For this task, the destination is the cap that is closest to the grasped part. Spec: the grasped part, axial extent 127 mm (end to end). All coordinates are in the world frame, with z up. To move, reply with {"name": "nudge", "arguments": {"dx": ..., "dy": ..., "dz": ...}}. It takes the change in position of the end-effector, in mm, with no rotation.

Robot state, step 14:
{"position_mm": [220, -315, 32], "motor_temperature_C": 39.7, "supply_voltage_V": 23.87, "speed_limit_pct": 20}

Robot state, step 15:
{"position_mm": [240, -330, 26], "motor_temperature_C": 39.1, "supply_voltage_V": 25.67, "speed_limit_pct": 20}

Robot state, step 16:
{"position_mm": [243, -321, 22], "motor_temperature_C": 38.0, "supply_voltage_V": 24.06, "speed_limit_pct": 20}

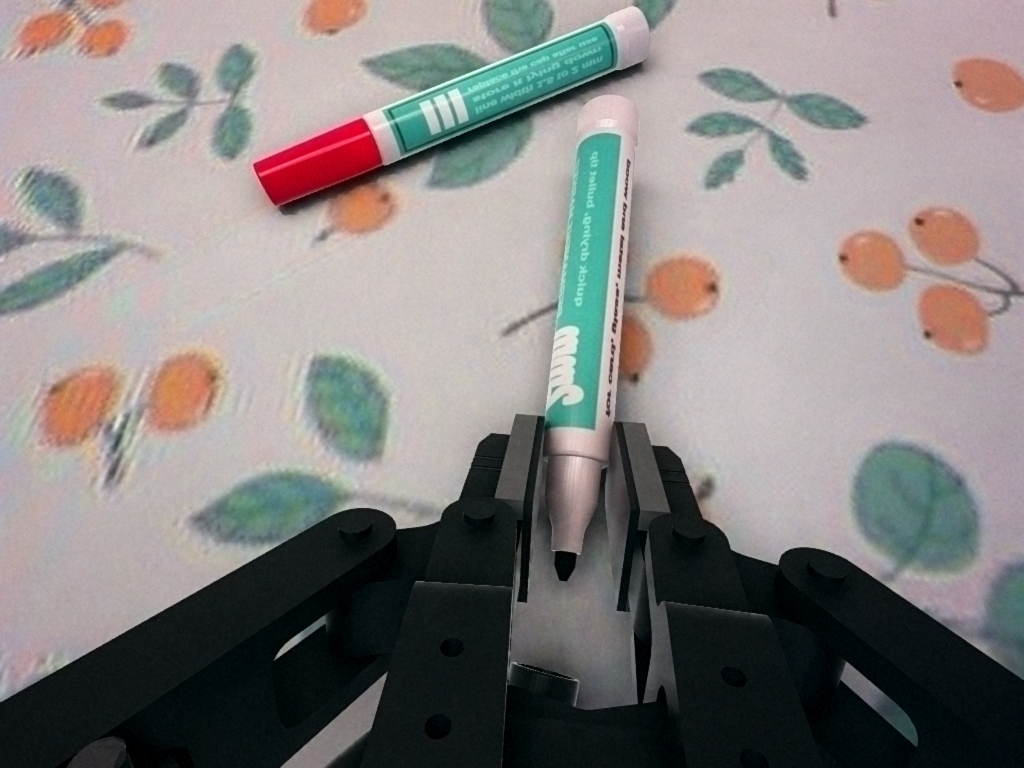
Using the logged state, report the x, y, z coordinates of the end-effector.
[243, -321, 22]
